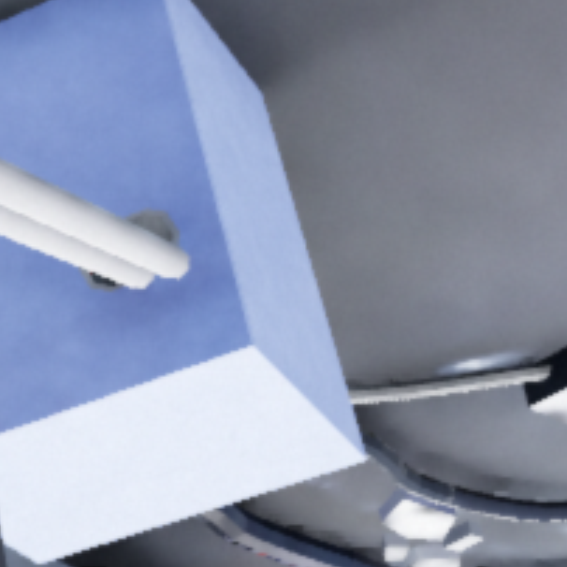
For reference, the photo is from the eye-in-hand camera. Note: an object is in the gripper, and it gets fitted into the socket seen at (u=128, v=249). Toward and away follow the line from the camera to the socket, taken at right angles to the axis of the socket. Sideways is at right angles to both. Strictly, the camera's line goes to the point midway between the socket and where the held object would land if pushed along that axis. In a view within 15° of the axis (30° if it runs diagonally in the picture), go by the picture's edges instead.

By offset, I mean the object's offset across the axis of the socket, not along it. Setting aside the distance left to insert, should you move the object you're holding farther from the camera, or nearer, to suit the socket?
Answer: Farther
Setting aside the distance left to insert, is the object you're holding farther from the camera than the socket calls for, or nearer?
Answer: Nearer
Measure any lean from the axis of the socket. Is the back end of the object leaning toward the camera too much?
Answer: Yes
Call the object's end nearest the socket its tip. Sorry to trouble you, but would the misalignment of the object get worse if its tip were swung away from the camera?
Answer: Yes
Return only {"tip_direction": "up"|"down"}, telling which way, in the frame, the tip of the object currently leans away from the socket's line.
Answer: {"tip_direction": "up"}
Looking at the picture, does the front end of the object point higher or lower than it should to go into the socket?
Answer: higher
